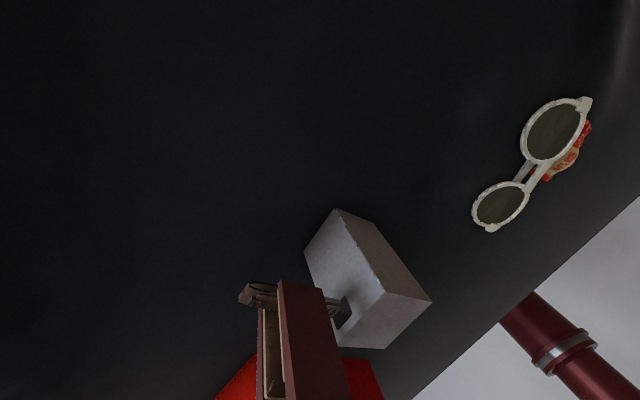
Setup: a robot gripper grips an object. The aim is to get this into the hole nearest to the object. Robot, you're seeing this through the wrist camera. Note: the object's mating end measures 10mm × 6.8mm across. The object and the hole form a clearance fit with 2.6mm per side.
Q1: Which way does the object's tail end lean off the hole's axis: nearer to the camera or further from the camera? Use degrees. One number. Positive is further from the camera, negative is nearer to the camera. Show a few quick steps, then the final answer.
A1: If it were straight, the object would be seen about 51° from end-on
It's seen about 51° from end-on
Its tail end leans 51 - 51 = 0°
Final answer: 0
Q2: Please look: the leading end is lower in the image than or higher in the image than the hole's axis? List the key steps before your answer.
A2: Leading end at (336, 308), hole at (341, 312)
Gap along the axis ≈ 2.5 mm
Pushed straight in, it lands at (339, 309)
Its miss has a component of 3.2 px toward the top of the picture
Scale that way ≈ 1.95 px/mm
Offset = 3.2 / 1.95 = 1.6 mm
Final answer: higher
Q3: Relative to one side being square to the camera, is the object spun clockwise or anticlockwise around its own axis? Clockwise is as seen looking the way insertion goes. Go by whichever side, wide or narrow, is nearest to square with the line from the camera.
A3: anticlockwise
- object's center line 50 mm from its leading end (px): (251, 295)
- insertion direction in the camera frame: [0.80, 0.33, 0.50]
